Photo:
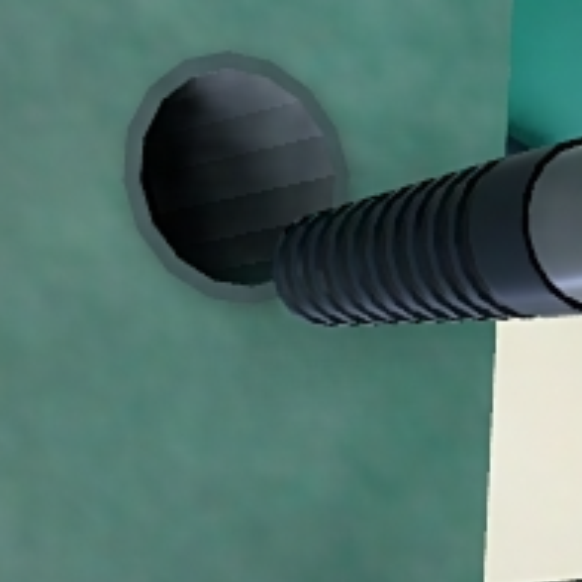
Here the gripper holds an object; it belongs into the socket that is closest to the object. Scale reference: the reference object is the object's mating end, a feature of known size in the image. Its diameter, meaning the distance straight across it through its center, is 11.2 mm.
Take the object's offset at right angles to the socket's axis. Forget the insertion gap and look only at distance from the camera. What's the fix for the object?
Move it away from the camera.
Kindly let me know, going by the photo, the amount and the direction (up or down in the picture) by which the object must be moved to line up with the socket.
Up, 8 mm
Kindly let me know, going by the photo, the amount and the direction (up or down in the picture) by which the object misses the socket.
Down, 8 mm
